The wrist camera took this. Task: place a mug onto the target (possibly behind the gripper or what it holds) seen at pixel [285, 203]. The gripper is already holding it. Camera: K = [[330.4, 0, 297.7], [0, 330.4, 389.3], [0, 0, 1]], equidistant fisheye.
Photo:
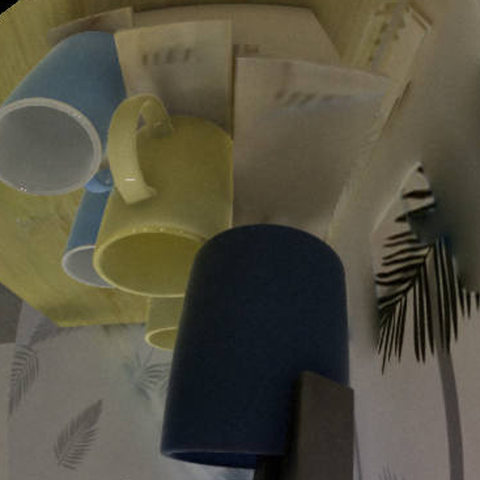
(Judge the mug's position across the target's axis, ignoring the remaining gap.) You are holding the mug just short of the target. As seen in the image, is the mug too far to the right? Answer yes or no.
No
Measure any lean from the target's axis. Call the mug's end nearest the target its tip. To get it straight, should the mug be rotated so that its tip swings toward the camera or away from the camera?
Toward the camera
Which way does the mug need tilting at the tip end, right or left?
Left
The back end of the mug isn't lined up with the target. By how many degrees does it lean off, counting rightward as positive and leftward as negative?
-4°
